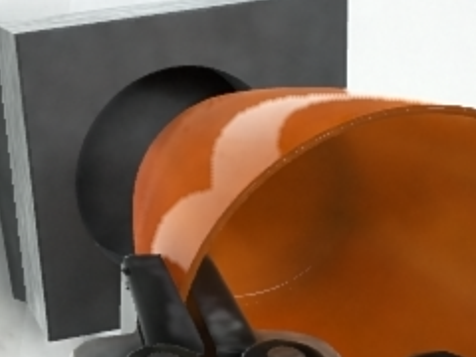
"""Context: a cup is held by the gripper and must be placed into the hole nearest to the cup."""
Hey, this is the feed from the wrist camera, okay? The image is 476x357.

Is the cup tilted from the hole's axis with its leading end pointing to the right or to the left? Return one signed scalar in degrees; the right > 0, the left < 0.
+2
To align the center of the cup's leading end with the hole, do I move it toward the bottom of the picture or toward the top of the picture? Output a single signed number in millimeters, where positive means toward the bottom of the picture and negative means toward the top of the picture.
+2.2
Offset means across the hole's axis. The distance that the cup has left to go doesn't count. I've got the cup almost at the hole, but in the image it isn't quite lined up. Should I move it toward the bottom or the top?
bottom
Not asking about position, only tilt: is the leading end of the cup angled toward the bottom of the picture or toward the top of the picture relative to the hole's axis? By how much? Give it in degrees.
up, 4 deg
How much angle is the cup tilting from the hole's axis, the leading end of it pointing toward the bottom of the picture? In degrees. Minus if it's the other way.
-4
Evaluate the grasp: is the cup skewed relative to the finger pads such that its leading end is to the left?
yes
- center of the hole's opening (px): (181, 176)
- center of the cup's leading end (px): (229, 191)
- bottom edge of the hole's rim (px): (175, 279)
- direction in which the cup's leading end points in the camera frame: [-0.15, -0.39, 0.91]
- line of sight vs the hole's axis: 24 deg
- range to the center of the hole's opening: 26.5 cm
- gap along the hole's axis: 26.6 mm
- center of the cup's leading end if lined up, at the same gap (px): (218, 200)
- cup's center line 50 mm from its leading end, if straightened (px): (328, 252)
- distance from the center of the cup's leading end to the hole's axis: 3.5 mm
